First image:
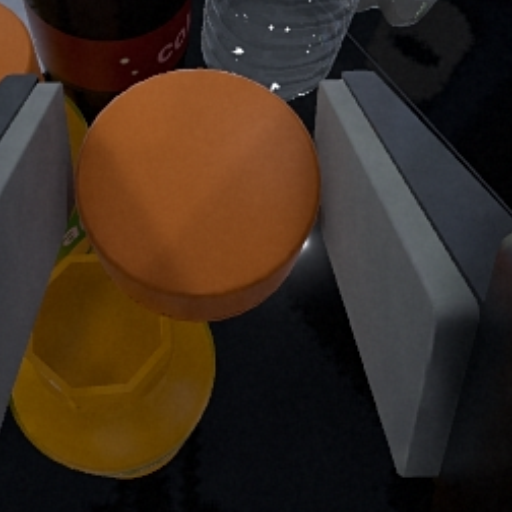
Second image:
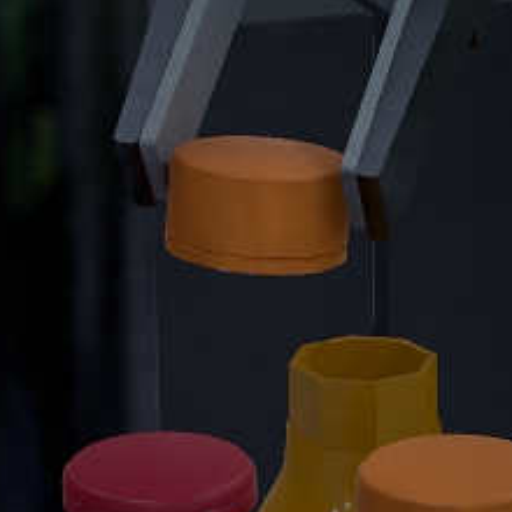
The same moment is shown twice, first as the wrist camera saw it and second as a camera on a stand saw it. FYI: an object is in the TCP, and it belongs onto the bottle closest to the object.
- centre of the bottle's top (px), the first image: (97, 321)
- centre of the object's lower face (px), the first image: (198, 217)
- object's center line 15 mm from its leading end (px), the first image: (198, 181)
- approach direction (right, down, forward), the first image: [-0.08, 0.39, 0.92]
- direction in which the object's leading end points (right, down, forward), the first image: [-0.02, 0.32, 0.95]
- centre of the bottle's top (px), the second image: (363, 359)
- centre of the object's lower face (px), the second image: (255, 253)
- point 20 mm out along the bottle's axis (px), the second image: (362, 252)
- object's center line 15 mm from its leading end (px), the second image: (261, 170)
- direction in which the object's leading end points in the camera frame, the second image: [-0.06, 0.96, 0.27]
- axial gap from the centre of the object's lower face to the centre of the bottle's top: 21.9 mm
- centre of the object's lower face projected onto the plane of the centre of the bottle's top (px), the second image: (257, 370)
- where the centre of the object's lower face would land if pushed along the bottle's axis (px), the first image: (191, 262)
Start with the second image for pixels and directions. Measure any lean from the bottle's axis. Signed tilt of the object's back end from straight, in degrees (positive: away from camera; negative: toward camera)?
+3°
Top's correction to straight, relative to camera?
3° toward the camera.
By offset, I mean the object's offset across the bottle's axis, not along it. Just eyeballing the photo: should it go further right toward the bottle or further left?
It should go further right.
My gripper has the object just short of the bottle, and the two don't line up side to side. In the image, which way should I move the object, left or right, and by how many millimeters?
Right, 19.1 mm
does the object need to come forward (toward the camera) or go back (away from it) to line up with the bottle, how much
back, 5.6 mm
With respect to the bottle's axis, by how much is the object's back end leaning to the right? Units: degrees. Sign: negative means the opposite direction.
5
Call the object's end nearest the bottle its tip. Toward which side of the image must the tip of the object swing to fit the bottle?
Right
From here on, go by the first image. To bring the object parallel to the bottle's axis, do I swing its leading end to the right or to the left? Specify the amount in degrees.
left, 4°
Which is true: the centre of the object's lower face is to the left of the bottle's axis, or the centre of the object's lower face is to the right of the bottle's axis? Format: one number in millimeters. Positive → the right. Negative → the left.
17.2
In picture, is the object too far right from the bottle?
Yes
